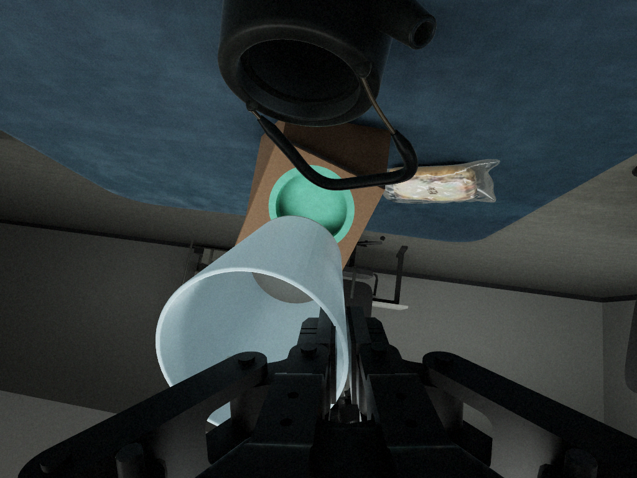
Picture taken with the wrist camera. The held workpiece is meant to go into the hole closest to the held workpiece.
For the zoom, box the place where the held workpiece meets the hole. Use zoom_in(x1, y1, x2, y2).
zoom_in(140, 90, 420, 370)
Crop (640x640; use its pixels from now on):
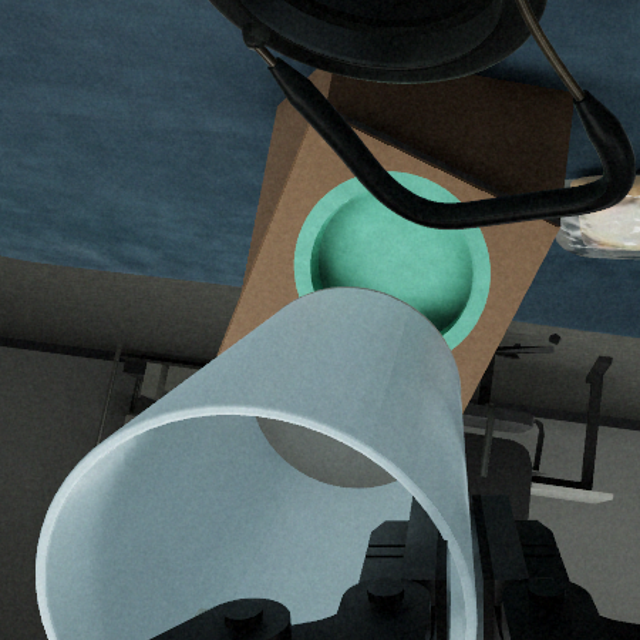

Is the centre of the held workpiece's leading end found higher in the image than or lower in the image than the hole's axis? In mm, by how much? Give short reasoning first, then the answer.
Leading end at (352,391), hole at (390,272)
Gap along the axis ≈ 93.2 mm
Pushed straight in, it lands at (405,309)
Its miss has a component of 36.2 px toward the bottom of the picture
Scale that way ≈ 2.49 px/mm
Offset = 36.2 / 2.49 = 14.5 mm
So: 14.5 mm lower

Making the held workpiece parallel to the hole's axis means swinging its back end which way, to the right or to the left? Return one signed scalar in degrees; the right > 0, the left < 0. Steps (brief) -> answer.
Leading end at (352,391)
50 mm back along its center line: (317,469)
If it were straight, that would be at (304,466)
The difference has a component of 12.6 px to the right
At about 4.2 px/mm, that's 12.6 / 4.2 = 3.0 mm
Its back end leans asin(3.0 / 50) = 3° that way, so its leading end points to the left
So: -3

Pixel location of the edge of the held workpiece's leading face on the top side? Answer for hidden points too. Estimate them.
(350,285)

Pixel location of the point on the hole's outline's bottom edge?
(390,351)

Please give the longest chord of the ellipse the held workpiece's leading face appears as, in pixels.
217

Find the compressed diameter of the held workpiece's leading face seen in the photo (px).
200

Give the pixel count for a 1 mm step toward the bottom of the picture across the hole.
2.5

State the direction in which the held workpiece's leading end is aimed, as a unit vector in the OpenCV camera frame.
[0.10, -0.30, 0.95]
